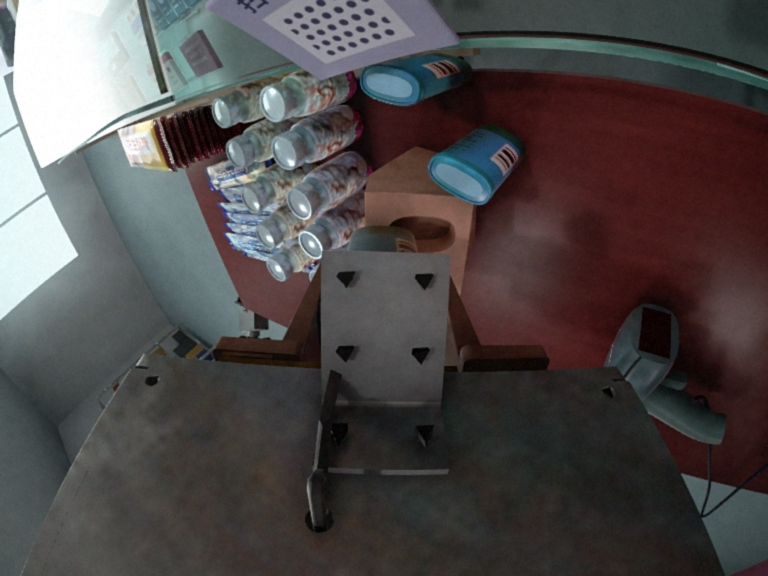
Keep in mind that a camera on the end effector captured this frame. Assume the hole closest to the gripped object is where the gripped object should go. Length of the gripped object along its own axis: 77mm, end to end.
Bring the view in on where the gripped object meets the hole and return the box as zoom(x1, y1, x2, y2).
zoom(270, 120, 500, 350)
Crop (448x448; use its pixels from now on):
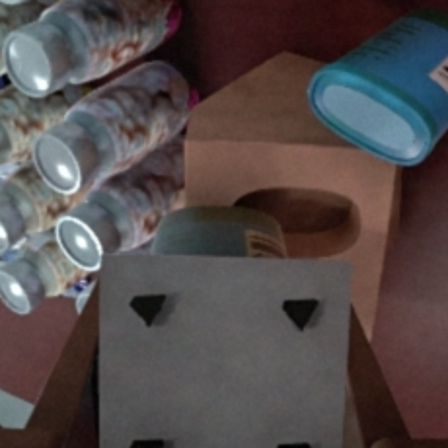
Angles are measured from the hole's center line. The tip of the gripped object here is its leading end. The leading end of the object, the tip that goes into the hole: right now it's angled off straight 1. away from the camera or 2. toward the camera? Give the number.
1
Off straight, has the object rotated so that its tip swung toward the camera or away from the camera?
Away from the camera
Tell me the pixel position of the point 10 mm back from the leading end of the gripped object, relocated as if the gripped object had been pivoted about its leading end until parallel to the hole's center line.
(218, 252)
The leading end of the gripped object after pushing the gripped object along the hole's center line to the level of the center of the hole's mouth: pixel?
(219, 228)
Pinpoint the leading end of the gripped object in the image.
(218, 238)
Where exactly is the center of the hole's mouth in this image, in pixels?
(295, 223)
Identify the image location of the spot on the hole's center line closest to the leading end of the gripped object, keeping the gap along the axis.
(297, 233)
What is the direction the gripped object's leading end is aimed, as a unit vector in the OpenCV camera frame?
[0.00, -0.44, 0.90]
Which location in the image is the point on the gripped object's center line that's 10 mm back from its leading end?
(218, 249)
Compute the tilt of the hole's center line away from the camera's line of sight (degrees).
24 degrees
